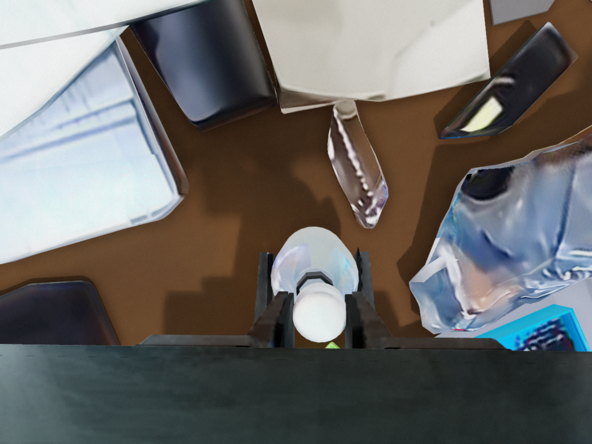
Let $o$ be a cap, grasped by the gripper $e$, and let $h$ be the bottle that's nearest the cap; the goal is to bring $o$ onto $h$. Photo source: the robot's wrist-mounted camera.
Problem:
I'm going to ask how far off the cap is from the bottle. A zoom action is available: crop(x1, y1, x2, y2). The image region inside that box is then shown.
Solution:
crop(260, 260, 380, 380)
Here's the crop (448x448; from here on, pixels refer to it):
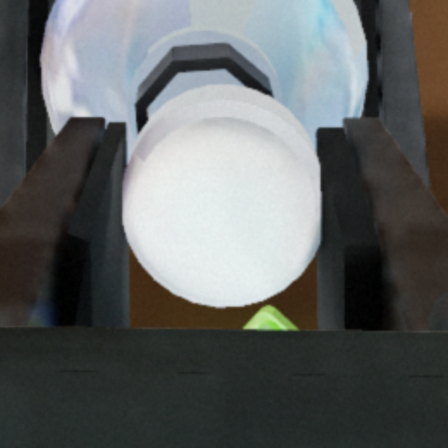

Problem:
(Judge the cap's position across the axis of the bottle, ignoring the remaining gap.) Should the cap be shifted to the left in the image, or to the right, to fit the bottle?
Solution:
It should be shifted to the left.

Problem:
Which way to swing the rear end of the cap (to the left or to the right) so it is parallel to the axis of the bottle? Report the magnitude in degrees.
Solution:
Right, 1 deg

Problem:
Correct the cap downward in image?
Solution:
No

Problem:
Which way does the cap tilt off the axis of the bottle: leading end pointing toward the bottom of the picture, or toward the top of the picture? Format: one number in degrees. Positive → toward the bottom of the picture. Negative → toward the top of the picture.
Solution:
3

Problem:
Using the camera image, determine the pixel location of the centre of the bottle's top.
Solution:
(205, 126)

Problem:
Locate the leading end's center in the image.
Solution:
(223, 180)

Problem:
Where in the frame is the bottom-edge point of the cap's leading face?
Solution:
(223, 277)

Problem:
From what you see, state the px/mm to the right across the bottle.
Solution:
8.7

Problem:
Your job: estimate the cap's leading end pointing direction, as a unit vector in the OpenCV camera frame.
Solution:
[0.07, 0.01, 1.00]

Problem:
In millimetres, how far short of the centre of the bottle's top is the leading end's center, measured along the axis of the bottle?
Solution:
Can't tell exactly when looking along the axis: roughly 0 to 14 mm. A side view would help.

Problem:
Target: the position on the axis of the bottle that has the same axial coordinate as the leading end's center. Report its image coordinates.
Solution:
(206, 132)

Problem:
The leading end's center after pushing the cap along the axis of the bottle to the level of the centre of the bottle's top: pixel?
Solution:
(223, 174)

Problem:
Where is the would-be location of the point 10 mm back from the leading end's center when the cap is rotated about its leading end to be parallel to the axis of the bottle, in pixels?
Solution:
(225, 206)
